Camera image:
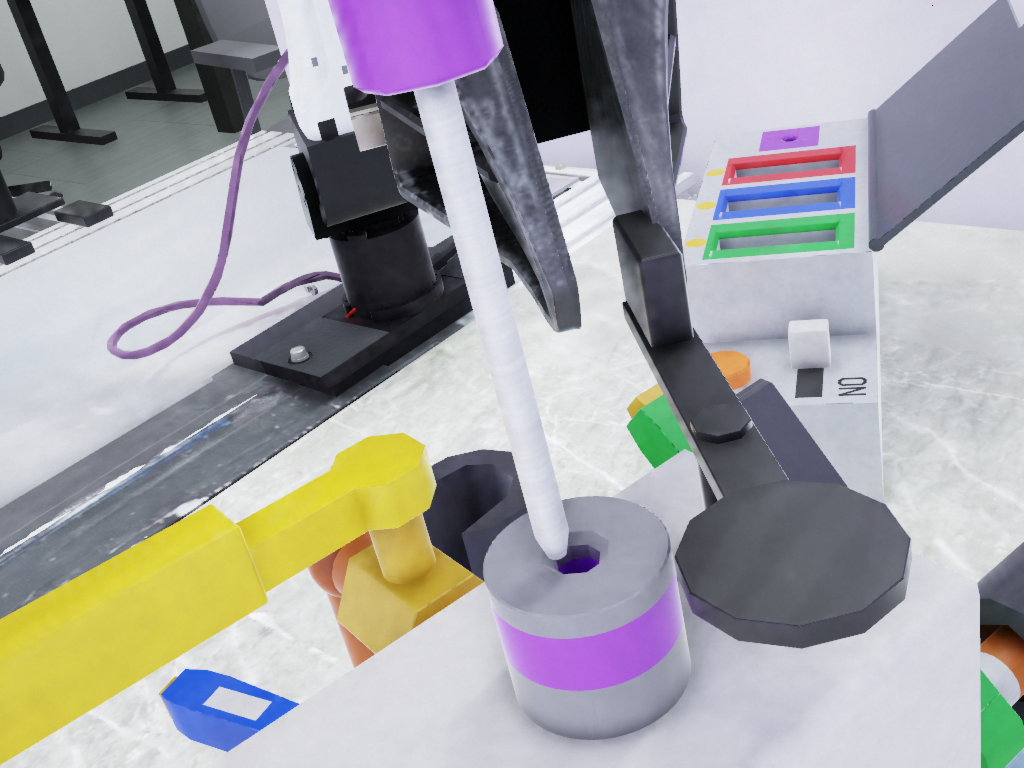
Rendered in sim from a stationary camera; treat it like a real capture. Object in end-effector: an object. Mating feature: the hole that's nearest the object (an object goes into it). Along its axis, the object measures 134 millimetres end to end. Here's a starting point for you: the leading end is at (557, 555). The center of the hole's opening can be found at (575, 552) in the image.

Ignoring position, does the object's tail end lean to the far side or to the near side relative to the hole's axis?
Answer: far side

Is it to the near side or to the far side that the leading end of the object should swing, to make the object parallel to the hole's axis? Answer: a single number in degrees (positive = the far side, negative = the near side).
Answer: 4

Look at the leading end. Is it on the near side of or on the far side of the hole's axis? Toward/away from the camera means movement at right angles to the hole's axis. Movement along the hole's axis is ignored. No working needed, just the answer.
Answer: near side

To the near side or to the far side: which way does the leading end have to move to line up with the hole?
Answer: far side

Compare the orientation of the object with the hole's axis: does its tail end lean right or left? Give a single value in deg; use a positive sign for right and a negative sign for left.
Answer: -1
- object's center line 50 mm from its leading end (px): (472, 232)
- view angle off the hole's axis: 52 deg
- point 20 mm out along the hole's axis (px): (550, 439)
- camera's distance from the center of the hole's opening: 17.2 cm
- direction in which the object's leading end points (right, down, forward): [0.23, 0.88, 0.42]
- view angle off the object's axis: 56 deg
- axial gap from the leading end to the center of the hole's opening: 2.4 mm
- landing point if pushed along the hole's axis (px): (560, 568)
